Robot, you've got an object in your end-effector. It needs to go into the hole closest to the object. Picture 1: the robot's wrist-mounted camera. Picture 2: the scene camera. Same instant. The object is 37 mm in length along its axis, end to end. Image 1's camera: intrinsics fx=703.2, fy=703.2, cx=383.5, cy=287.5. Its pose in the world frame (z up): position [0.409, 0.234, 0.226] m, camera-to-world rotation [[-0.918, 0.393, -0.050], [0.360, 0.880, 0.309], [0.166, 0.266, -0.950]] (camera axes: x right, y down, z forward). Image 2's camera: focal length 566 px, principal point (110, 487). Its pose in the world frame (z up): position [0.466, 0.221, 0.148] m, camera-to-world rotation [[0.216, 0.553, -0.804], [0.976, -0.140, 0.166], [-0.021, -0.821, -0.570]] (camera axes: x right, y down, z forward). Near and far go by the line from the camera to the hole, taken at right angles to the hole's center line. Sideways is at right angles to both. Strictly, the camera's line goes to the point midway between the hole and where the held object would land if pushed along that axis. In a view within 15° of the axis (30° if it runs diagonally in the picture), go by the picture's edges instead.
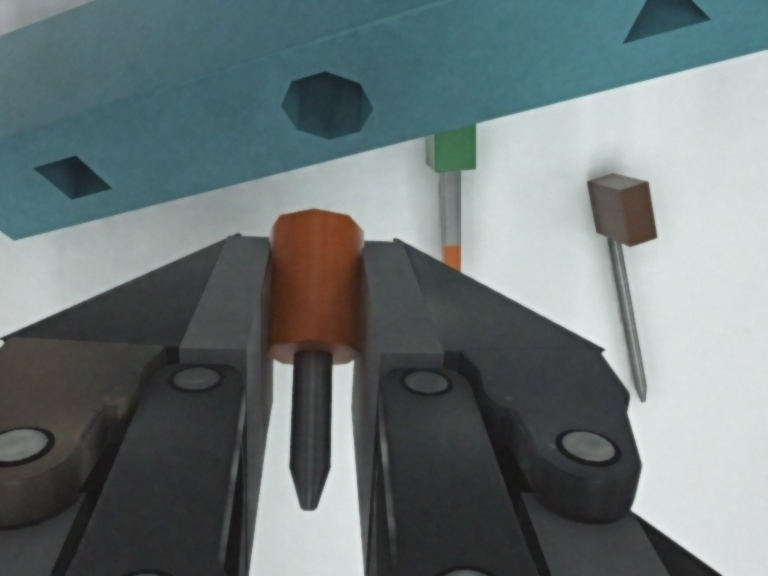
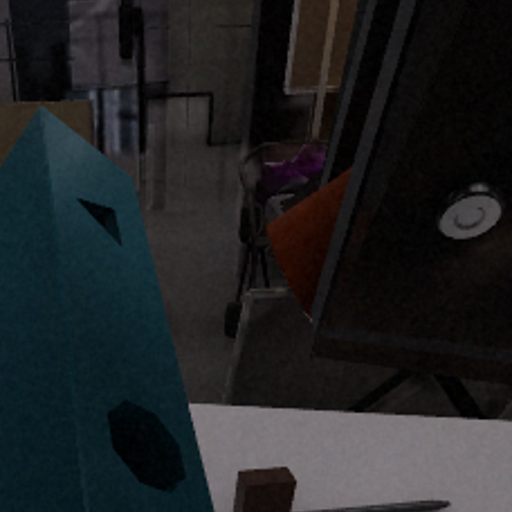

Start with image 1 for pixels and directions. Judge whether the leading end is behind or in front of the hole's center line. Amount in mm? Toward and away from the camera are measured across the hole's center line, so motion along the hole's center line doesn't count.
5 mm in front
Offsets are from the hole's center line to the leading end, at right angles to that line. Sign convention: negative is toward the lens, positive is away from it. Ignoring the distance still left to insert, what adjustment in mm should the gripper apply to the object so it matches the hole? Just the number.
5
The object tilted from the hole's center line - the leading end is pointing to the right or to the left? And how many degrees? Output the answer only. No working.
3 degrees left
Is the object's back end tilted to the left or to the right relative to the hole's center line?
right
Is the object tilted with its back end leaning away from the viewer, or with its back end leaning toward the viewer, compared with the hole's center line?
away
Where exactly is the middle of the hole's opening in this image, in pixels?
(327, 107)
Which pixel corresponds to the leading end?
(316, 229)
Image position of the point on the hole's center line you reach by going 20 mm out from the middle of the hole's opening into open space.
(319, 203)
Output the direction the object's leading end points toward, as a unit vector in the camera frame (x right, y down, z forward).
[-0.01, -0.93, 0.36]
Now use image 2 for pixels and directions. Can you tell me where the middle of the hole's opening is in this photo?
(147, 445)
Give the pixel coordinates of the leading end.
(294, 278)
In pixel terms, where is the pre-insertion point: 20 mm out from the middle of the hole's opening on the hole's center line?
(262, 360)
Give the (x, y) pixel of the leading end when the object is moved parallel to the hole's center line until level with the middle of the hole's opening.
(120, 421)
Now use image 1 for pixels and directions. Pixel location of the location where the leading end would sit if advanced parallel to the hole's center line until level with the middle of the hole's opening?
(328, 82)
